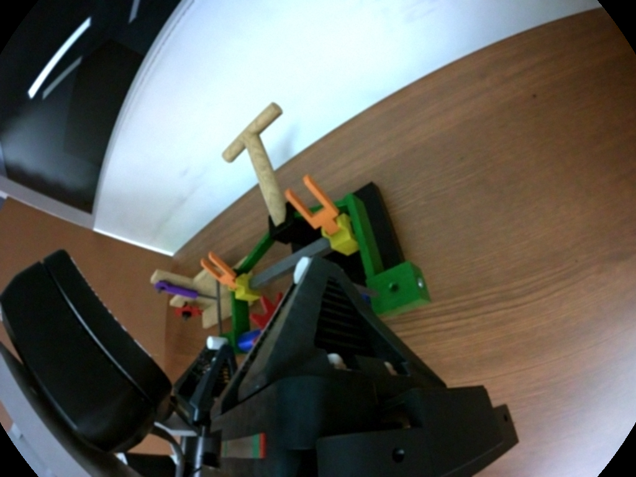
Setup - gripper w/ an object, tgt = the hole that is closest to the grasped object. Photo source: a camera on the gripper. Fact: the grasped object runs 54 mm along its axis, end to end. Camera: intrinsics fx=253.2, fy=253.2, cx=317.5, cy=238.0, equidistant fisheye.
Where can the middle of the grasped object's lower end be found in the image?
(378, 295)
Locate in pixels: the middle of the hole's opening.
(394, 287)
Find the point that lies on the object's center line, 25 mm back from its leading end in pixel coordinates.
(346, 285)
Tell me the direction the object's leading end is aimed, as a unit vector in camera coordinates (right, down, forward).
[0.84, 0.34, 0.42]
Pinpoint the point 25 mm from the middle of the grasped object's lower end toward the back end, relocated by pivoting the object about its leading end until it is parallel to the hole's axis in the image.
(357, 289)
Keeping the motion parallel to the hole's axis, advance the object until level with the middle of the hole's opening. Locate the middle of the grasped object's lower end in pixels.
(393, 298)
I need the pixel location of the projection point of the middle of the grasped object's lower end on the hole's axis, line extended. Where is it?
(380, 282)
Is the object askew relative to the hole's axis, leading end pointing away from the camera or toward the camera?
Toward
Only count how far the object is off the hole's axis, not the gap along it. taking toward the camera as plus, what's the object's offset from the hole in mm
+2 mm
